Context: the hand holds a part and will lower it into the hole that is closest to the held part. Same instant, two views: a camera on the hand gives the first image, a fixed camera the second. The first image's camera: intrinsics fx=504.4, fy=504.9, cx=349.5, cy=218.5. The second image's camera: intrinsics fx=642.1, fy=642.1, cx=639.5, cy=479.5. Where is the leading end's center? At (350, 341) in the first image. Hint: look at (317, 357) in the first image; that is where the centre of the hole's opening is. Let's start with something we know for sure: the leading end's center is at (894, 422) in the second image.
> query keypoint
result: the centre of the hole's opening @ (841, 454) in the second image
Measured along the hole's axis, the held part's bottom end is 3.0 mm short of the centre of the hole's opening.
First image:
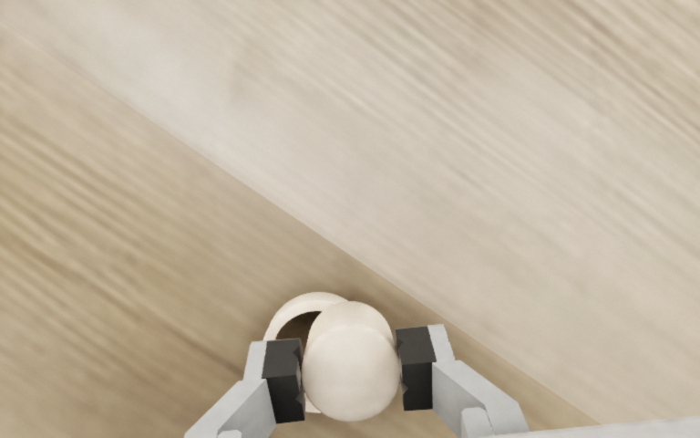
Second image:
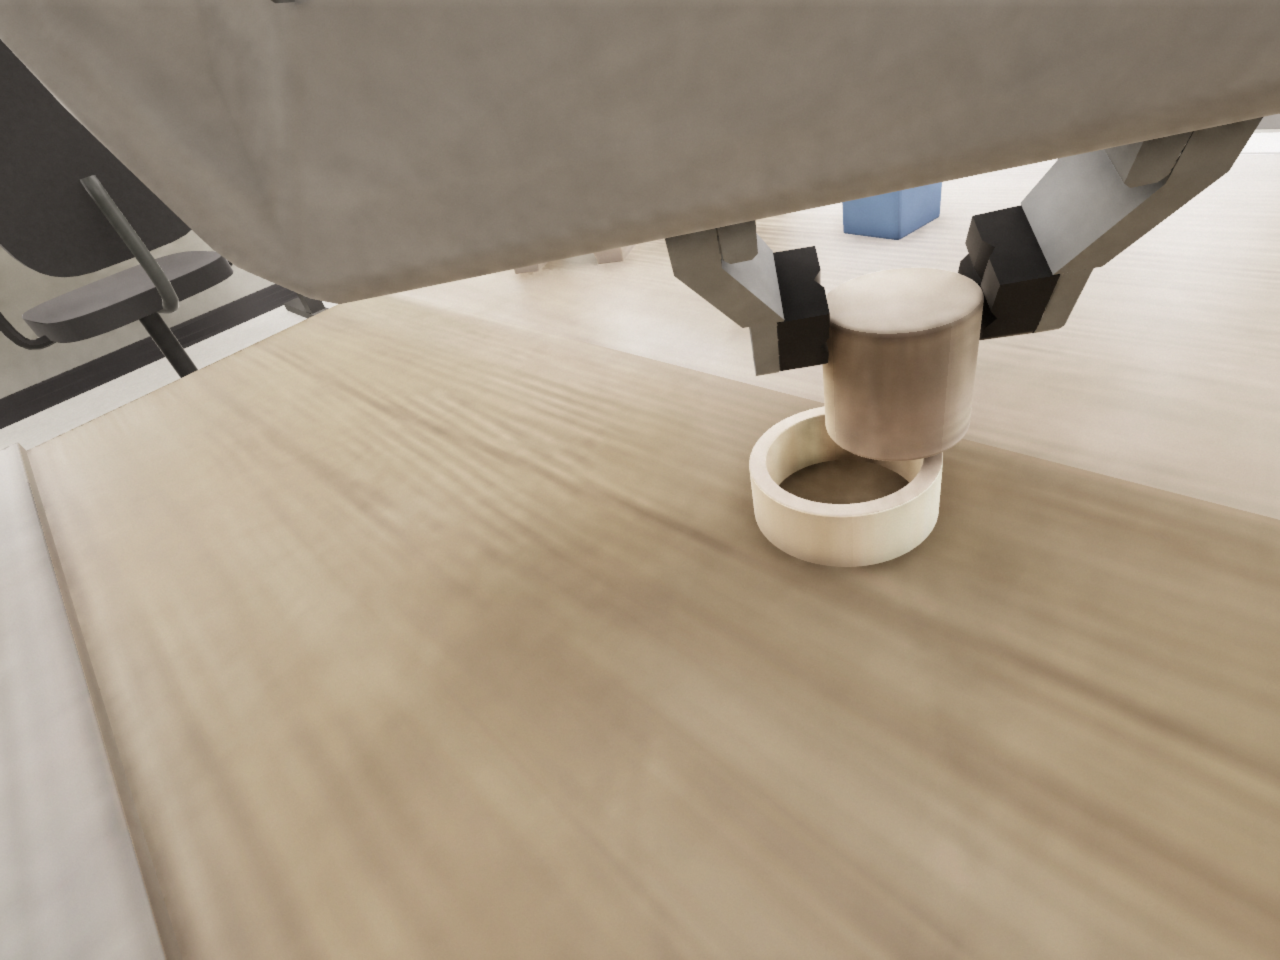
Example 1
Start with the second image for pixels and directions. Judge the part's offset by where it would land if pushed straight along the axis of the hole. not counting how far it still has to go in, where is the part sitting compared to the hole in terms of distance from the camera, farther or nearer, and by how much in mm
farther, 7.6 mm
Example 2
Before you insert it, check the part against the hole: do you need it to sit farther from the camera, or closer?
Closer
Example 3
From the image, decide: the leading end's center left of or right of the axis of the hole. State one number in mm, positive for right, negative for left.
11.0
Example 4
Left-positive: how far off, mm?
-11.0 mm
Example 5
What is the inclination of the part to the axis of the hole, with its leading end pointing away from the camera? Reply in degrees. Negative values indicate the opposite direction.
0
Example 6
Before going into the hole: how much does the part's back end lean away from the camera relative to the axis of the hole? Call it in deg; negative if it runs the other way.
0
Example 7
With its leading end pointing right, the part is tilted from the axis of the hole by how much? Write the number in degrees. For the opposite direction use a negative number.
0
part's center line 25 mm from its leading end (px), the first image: (350, 369)
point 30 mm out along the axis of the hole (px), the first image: (311, 393)
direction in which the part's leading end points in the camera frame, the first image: [-0.01, -0.08, 1.00]
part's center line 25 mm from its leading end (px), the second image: (897, 316)
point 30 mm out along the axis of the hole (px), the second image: (837, 328)
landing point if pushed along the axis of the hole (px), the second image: (894, 433)
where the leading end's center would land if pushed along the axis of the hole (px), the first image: (350, 339)
